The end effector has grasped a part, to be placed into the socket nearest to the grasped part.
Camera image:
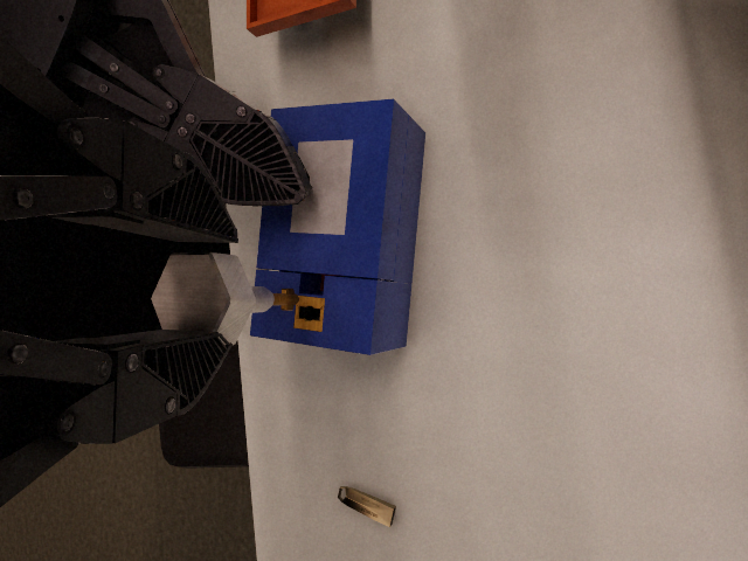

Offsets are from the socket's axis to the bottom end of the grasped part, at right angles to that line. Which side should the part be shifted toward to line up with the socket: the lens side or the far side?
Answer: the lens side
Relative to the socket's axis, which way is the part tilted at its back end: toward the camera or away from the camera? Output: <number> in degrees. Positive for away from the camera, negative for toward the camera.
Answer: 0.8
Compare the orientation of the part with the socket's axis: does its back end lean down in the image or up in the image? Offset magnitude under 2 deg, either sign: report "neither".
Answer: neither
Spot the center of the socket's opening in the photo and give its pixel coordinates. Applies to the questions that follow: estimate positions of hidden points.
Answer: (309, 313)
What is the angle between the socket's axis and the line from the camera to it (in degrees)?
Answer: 32.1 deg
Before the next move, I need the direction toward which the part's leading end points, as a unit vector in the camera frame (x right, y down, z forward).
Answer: [0.42, 0.03, 0.91]
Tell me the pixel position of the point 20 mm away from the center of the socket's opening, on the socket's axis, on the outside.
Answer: (287, 314)
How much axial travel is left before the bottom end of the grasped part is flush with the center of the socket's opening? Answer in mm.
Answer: 9 mm
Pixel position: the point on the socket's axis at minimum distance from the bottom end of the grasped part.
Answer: (299, 313)
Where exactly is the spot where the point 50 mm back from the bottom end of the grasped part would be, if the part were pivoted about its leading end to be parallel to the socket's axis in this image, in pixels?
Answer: (231, 298)
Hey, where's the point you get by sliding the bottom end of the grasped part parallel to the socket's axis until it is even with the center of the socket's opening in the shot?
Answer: (306, 299)
